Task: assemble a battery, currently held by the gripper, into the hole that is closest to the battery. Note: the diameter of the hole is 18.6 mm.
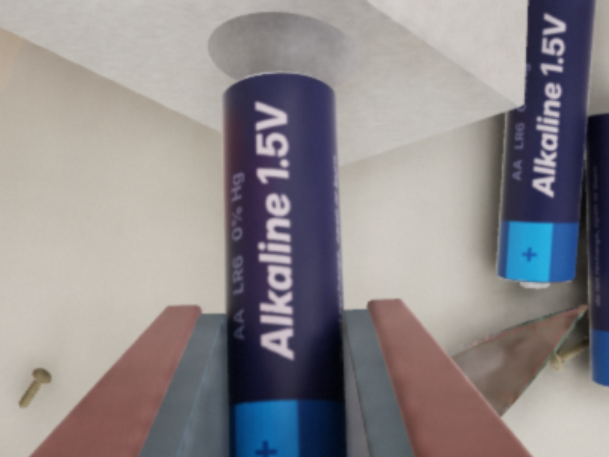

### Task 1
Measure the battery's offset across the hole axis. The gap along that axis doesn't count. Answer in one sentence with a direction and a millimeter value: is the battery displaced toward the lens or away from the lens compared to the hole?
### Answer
It is displaced 1.7 mm away from the lens.
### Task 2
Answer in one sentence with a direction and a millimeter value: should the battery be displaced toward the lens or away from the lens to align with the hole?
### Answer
It should be displaced 1.7 mm toward the lens.
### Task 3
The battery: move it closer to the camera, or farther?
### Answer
Closer
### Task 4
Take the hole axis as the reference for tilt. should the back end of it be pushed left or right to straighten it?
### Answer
left
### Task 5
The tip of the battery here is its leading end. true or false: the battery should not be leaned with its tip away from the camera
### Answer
false
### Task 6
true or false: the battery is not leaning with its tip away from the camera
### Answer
true
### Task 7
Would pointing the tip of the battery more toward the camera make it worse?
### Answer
Yes
